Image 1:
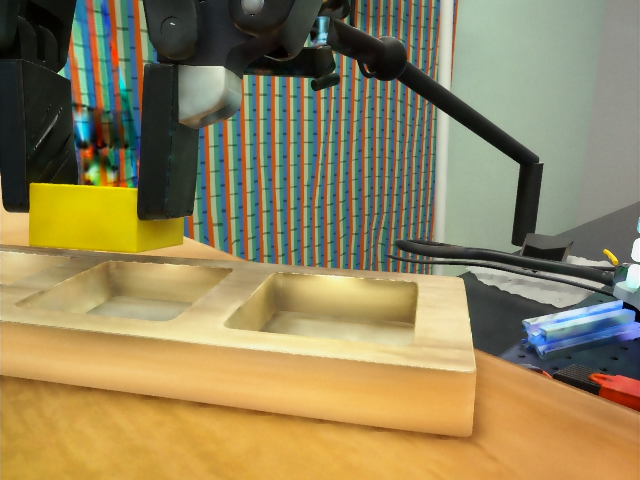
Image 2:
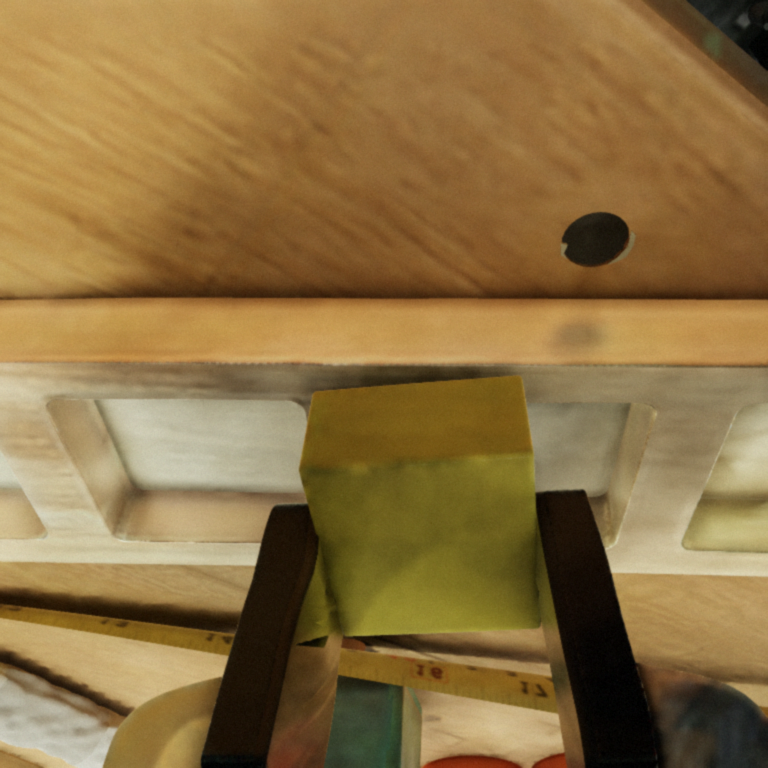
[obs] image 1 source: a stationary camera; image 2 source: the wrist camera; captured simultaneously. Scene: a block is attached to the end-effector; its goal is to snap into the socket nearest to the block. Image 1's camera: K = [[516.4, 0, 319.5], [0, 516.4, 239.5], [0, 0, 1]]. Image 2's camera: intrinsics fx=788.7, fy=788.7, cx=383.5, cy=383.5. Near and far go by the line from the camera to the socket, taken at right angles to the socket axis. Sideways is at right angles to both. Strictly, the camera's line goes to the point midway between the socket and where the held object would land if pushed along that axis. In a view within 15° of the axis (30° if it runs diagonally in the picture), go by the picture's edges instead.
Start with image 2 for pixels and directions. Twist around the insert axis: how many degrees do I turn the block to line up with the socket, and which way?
6°, clockwise
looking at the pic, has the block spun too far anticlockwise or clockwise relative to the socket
anticlockwise
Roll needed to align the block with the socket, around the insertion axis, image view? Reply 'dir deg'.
cw 6
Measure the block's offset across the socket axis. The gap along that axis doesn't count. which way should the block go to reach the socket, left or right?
right
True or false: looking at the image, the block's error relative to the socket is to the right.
False
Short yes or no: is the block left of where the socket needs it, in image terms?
Yes
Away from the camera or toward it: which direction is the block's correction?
Away from the camera.
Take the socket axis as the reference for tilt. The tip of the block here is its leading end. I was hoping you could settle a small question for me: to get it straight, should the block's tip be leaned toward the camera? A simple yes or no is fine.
Yes
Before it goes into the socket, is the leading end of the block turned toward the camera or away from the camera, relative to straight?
away
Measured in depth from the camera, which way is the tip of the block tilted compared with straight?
Away from the camera
